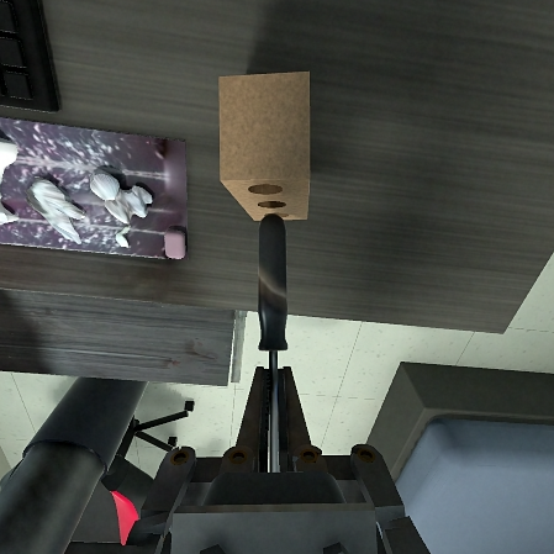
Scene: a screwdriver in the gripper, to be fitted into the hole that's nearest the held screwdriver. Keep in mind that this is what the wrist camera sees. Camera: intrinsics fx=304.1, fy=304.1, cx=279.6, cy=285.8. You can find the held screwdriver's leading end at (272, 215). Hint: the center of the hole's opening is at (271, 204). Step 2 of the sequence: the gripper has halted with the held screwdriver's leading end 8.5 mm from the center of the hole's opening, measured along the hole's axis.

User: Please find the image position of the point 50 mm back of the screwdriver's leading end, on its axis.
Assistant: (272, 288)

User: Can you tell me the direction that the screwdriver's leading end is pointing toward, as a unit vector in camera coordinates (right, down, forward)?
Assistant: [-0.01, -0.97, 0.24]

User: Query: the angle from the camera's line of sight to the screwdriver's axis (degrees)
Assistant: 63°

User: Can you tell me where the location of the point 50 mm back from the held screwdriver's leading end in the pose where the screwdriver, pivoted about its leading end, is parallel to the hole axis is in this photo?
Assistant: (272, 290)

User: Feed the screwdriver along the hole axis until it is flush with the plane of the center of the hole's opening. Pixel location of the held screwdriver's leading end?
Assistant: (272, 202)

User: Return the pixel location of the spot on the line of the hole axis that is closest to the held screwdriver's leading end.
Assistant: (272, 217)

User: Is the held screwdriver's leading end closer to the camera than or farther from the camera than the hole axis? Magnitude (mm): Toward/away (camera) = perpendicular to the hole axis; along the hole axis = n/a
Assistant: Hard to tell from this view: probably between 10 mm closer and 5 mm farther. A closer look or another angle would help.

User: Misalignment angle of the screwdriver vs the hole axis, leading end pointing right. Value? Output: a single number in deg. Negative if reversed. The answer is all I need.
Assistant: 0

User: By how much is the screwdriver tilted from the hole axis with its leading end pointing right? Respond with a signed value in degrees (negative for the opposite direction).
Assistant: 0

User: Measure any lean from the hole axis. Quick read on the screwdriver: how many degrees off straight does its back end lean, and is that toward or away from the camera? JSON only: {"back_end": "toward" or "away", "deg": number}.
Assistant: {"back_end": "toward", "deg": 15}
